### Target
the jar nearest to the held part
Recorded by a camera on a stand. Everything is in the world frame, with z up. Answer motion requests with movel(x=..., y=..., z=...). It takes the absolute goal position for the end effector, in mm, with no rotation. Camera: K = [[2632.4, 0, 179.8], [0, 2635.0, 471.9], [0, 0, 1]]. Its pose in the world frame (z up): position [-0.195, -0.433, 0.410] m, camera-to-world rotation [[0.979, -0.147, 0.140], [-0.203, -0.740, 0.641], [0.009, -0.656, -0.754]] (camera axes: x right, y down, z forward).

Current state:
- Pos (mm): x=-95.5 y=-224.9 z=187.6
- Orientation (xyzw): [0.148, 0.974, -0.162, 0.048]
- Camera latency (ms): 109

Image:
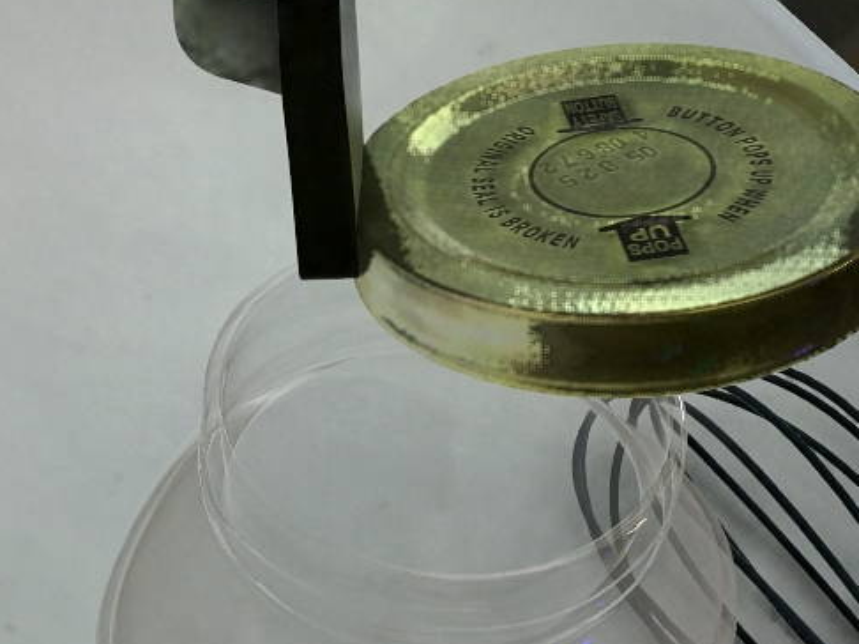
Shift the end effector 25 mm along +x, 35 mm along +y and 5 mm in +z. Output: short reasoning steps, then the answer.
Now at x=-95.5 y=-224.9 z=187.6
Move by x=25.0 y=35.0 z=5.0
x: -95.5 + 25.0 = -70.5
y: -224.9 + 35.0 = -189.9
z: 187.6 + 5.0 = 192.6
Final answer: movel(x=-70.5, y=-189.9, z=192.6)
